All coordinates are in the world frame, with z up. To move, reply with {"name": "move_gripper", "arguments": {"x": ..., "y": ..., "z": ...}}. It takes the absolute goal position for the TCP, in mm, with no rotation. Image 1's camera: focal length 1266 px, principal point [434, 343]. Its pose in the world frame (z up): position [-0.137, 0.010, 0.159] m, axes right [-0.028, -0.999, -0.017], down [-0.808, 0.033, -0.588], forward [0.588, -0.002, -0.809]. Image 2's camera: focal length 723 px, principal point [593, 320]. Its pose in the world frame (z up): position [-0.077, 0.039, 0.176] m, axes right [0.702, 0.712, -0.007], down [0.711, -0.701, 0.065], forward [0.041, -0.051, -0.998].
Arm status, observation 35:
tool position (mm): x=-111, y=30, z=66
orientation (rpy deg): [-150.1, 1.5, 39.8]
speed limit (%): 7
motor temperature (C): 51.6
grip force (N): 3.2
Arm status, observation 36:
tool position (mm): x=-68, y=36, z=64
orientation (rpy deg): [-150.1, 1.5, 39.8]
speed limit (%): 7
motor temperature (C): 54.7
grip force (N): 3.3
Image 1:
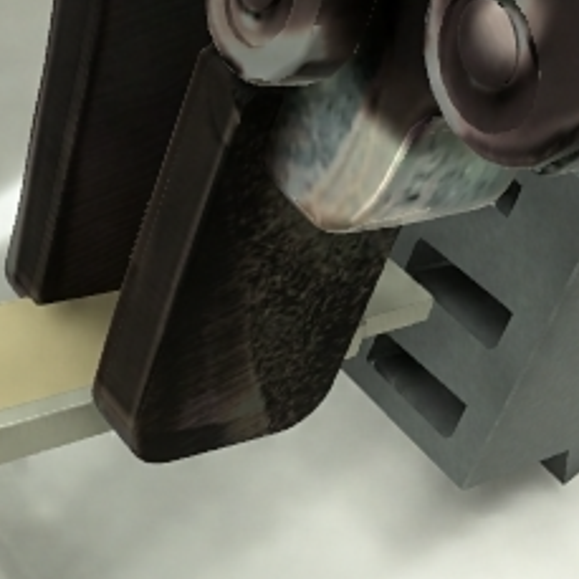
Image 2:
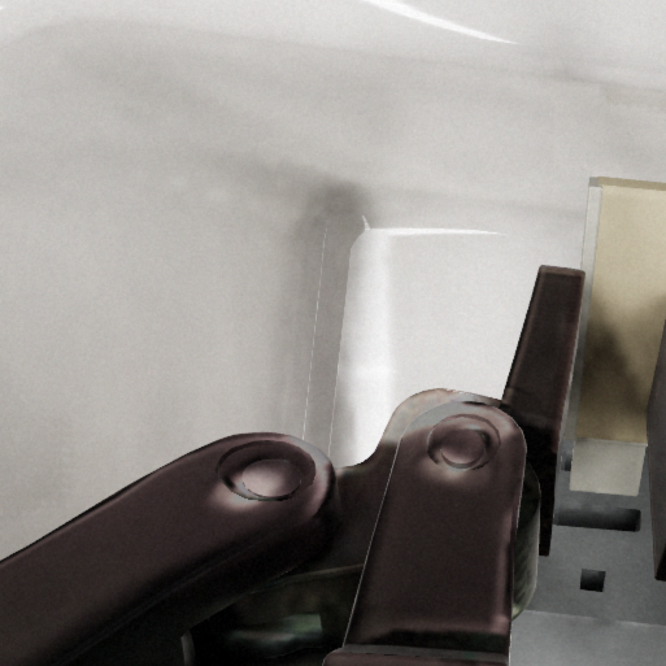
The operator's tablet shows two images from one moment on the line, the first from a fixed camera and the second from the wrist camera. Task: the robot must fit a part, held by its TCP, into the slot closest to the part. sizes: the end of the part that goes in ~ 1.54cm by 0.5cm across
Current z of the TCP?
64 mm
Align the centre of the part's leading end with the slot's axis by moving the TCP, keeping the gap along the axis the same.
{"name": "move_gripper", "arguments": {"x": -69, "y": 38, "z": 60}}
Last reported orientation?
[-150.1, 1.5, 39.8]
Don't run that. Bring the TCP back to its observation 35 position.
{"name": "move_gripper", "arguments": {"x": -111, "y": 30, "z": 66}}
